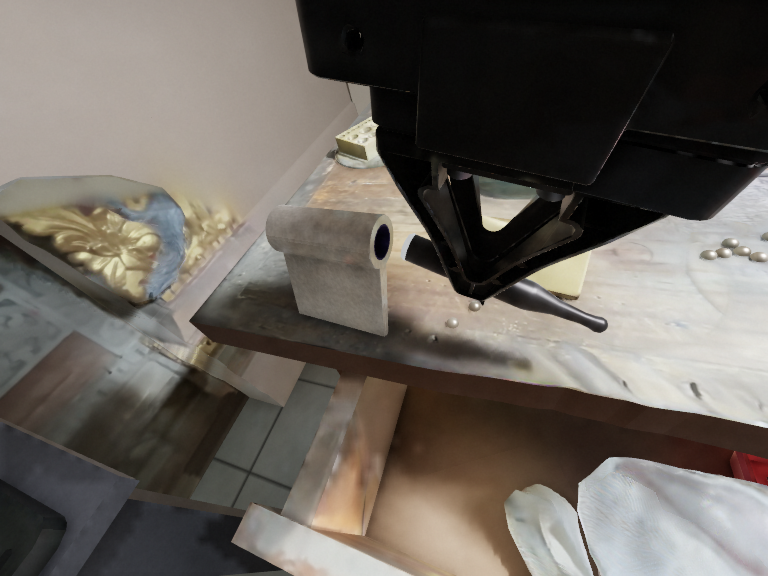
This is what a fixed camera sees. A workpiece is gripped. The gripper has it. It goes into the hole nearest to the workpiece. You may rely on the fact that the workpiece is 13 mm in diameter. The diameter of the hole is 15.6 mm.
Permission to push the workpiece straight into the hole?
Not yet. Tilt the workpiece's rear end 14° up in the image and 9° towards the camera, pivoting on its leading end. Then guide it straight in.
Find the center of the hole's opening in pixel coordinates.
x=382, y=242
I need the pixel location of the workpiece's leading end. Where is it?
x=404, y=244
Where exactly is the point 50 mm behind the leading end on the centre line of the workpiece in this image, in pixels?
x=510, y=288
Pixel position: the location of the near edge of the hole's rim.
x=375, y=241
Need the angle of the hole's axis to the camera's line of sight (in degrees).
65°
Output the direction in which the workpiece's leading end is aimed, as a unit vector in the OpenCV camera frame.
[-0.89, -0.40, 0.21]
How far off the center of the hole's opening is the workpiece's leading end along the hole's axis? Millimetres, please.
11.3 mm
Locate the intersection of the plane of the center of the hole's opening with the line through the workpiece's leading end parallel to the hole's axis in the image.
x=381, y=241
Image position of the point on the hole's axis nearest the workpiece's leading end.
x=404, y=245
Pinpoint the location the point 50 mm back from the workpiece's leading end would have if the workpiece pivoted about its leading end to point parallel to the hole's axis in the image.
x=521, y=260
